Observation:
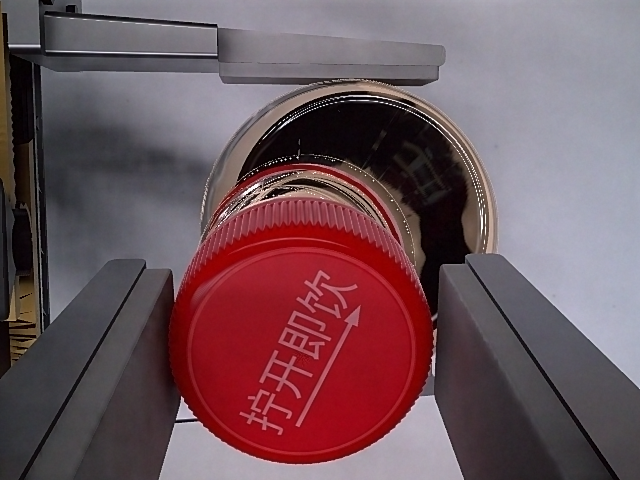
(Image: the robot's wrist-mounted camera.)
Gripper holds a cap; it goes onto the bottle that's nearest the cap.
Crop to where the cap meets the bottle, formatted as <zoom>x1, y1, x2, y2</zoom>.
<zoom>110, 110, 480, 480</zoom>
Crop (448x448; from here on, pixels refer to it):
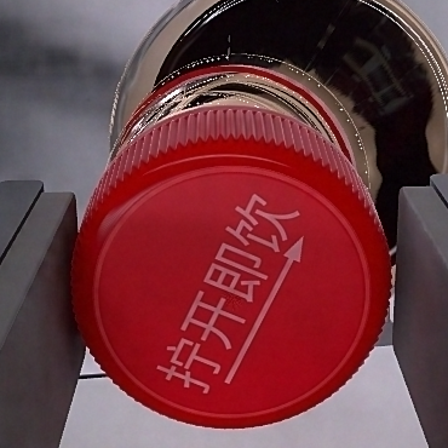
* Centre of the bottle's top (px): (209, 207)
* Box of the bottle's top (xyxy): [99, 91, 326, 319]
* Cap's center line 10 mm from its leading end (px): (232, 285)
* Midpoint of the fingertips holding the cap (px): (238, 270)
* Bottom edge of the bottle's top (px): (210, 321)
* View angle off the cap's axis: 23 degrees
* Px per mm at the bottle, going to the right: 9.0
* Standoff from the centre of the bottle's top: 4.5 mm
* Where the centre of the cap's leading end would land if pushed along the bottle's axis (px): (239, 234)
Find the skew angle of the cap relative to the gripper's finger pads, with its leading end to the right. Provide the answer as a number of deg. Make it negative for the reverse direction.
0
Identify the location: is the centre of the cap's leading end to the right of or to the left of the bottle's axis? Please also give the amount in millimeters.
Right, 3.2 mm
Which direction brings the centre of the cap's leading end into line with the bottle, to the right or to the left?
Left
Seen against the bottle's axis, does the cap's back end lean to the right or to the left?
Right
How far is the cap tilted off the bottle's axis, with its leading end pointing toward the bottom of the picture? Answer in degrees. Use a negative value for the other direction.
-11
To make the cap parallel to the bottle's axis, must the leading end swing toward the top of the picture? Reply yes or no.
No
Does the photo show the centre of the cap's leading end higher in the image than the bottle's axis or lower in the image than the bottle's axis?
Lower
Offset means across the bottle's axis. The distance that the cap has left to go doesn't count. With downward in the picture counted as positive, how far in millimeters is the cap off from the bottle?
+2.9 mm
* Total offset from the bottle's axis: 4.3 mm
